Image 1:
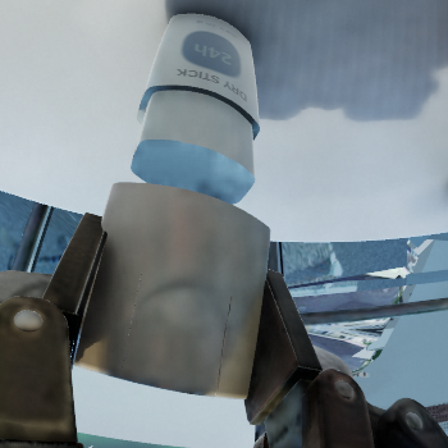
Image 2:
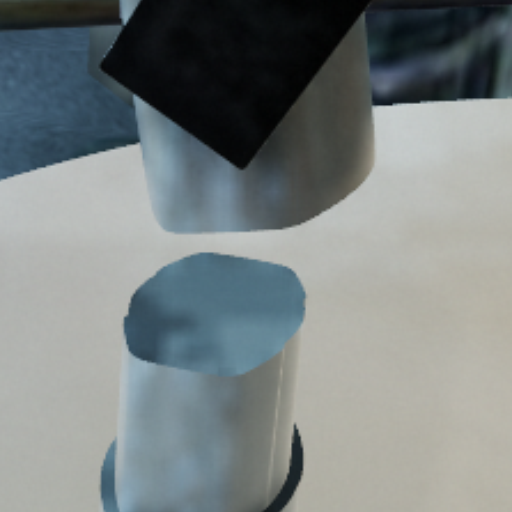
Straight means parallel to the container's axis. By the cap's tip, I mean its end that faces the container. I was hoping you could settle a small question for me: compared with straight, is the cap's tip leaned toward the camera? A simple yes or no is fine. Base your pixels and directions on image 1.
Yes
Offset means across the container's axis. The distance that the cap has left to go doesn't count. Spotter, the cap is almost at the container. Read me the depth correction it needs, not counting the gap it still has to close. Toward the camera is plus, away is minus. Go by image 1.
-5 mm
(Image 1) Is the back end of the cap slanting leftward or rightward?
It slants leftward.
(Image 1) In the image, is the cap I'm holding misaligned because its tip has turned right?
Yes
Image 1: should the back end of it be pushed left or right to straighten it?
right
